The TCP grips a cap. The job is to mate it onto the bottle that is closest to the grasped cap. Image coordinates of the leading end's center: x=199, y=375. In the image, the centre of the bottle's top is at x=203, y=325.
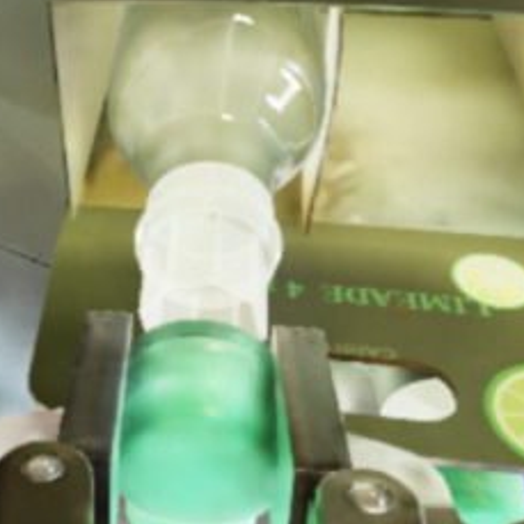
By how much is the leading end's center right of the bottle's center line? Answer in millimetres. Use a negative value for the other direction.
0

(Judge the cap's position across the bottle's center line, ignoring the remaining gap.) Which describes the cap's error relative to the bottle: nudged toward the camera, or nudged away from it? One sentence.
It's nudged away from the camera.
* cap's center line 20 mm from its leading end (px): x=195, y=476
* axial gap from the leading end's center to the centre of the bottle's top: 6 mm
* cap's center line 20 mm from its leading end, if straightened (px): x=193, y=478
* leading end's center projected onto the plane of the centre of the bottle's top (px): x=201, y=348
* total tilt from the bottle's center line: 1°
